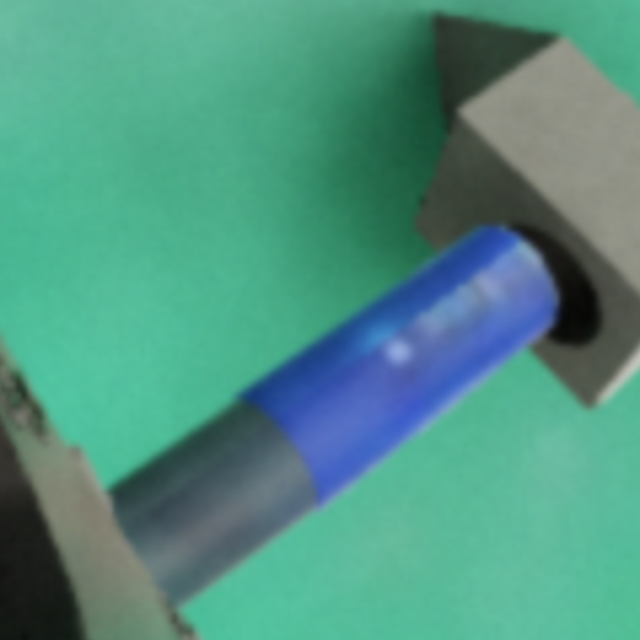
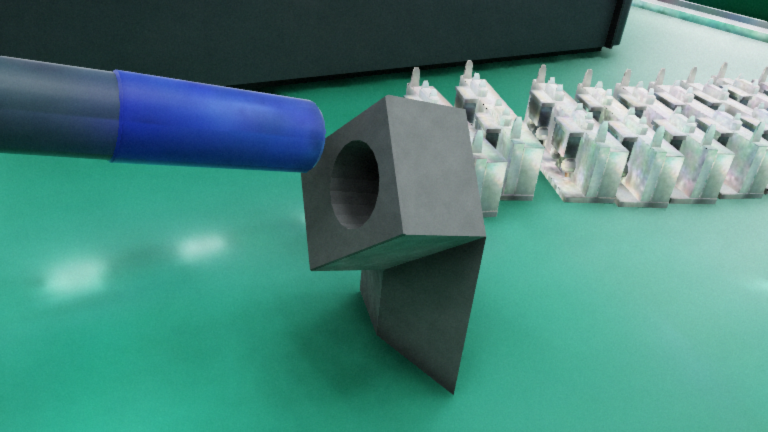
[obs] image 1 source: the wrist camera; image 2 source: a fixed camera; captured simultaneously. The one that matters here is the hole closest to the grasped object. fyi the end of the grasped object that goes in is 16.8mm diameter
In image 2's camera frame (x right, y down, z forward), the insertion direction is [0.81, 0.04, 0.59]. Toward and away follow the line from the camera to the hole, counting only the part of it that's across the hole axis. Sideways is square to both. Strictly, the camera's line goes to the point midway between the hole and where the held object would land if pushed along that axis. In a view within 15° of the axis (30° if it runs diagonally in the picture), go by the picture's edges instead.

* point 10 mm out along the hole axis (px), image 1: (499, 324)

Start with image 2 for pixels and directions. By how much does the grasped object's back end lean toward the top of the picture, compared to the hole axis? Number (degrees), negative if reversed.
-1.2

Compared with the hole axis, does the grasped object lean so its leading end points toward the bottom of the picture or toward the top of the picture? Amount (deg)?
up, 1.2 degrees

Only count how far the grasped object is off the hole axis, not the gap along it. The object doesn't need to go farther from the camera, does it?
No, it doesn't.
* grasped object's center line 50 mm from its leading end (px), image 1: (225, 489)
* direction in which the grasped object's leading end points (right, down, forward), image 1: [0.79, -0.51, 0.34]
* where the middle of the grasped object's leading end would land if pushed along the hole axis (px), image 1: (562, 238)
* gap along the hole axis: 9.4 mm
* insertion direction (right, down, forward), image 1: [0.78, -0.51, 0.36]
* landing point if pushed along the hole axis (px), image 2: (344, 141)
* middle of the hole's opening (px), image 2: (353, 184)
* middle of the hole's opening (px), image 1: (546, 286)
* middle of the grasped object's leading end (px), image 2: (309, 137)

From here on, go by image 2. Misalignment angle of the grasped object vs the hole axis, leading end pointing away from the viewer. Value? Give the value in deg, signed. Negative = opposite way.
-0.6

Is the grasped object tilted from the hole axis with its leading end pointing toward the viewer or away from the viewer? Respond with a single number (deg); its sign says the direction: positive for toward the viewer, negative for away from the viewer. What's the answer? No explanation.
0.6
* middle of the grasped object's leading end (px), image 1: (517, 274)

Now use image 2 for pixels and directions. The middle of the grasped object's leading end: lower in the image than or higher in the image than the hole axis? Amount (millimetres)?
higher, 9.8 mm

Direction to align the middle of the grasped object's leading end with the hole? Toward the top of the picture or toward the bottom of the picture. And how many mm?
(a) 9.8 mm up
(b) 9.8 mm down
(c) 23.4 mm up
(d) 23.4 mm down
b
